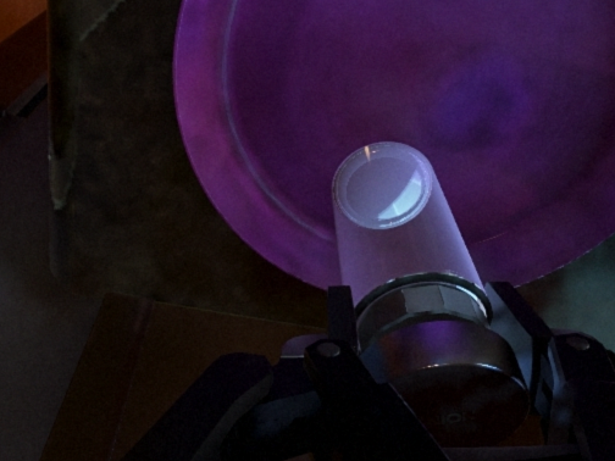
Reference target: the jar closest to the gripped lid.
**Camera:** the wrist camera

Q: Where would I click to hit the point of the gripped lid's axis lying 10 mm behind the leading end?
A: (440, 408)
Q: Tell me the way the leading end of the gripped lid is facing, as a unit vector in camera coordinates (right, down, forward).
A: [-0.03, -0.61, 0.79]
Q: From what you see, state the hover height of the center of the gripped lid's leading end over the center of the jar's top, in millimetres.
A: 8
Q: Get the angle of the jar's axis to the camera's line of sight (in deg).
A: 52
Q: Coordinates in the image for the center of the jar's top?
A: (427, 356)
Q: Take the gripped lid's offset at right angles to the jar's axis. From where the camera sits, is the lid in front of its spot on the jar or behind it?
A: in front
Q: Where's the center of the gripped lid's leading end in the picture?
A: (432, 374)
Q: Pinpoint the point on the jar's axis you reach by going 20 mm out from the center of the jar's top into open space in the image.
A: (444, 420)
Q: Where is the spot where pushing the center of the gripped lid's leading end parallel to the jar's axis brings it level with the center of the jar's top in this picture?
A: (426, 351)
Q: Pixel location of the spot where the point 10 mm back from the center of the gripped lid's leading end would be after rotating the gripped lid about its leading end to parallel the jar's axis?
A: (441, 408)
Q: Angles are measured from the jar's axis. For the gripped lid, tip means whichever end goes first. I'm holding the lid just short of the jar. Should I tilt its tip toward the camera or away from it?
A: Away from the camera.
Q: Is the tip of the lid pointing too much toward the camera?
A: Yes
